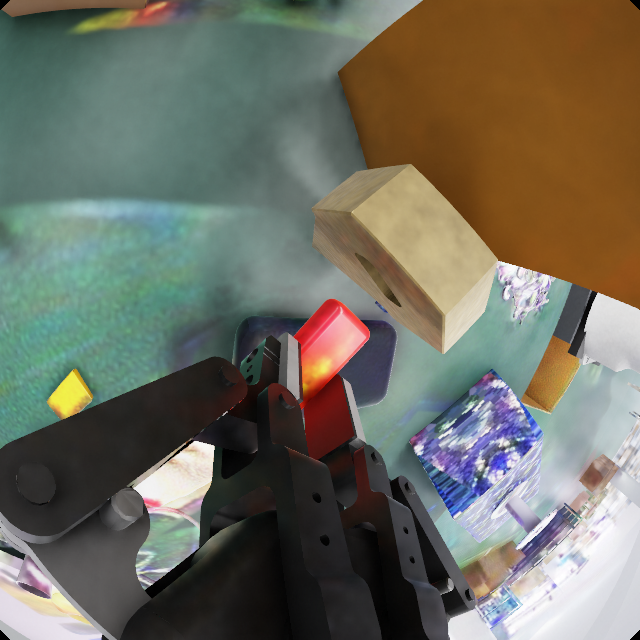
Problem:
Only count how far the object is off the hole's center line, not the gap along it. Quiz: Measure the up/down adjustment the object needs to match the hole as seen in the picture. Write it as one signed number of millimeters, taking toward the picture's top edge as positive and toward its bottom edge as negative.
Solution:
+3.3 mm
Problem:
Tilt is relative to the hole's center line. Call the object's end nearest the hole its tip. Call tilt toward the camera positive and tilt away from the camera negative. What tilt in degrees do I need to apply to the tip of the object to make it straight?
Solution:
-3°
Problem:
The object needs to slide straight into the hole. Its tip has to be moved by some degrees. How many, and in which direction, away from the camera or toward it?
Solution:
3 degrees, away from the camera.
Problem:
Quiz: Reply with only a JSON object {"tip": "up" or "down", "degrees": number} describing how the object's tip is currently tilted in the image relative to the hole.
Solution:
{"tip": "up", "degrees": 5}
